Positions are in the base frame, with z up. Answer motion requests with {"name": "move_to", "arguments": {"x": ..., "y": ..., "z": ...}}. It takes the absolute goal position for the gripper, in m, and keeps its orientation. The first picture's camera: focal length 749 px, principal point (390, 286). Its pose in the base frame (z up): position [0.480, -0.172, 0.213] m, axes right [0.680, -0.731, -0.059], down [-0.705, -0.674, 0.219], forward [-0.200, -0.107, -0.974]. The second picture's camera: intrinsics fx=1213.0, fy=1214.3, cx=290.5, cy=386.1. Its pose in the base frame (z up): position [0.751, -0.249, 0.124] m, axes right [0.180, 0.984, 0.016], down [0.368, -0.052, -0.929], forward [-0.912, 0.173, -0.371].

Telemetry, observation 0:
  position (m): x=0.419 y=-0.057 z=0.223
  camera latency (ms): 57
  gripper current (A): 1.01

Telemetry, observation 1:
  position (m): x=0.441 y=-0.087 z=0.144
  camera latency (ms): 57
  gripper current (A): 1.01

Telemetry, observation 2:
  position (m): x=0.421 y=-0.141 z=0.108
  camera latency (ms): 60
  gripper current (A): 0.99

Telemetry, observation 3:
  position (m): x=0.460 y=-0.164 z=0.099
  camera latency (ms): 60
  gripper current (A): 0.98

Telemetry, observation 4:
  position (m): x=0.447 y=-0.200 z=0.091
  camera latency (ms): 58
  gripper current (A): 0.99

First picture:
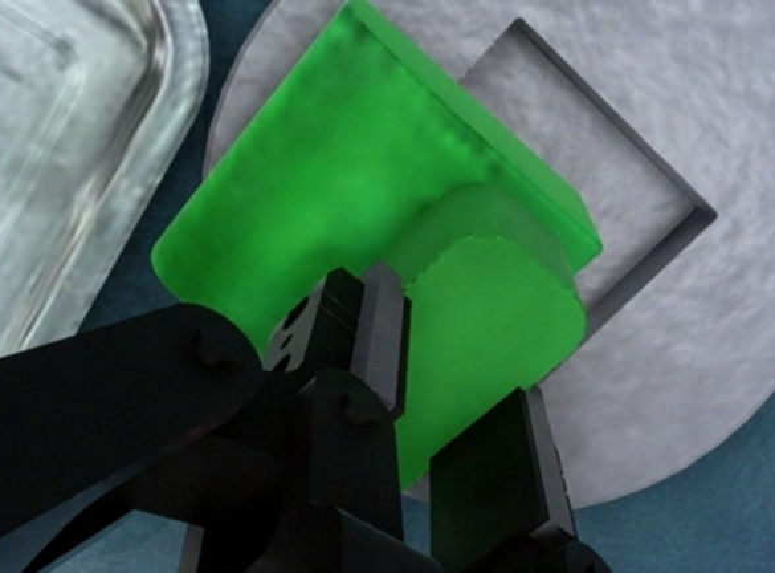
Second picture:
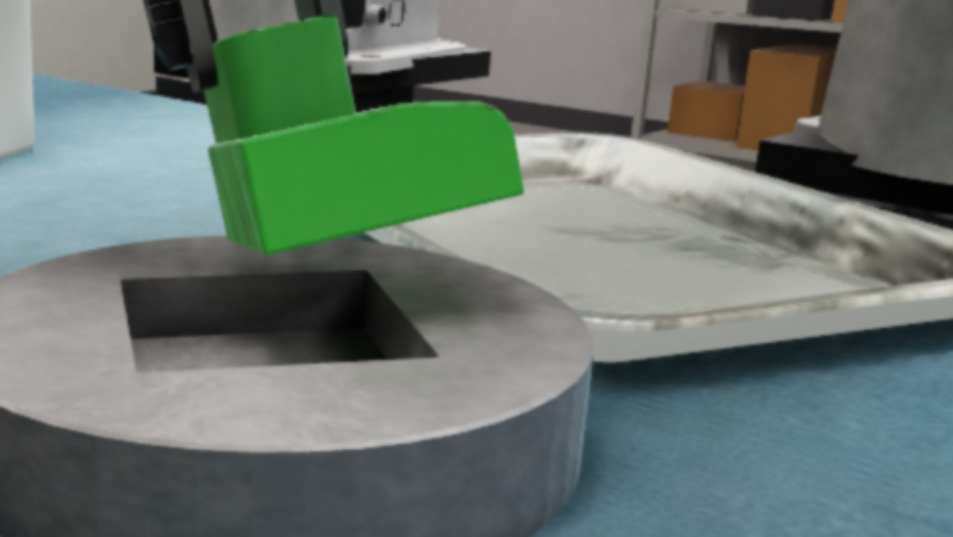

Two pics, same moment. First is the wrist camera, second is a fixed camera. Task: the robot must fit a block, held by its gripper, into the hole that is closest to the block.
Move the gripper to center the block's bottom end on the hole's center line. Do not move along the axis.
{"name": "move_to", "arguments": {"x": 0.466, "y": -0.228, "z": 0.091}}
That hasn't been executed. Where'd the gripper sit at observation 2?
x=0.421 y=-0.141 z=0.108
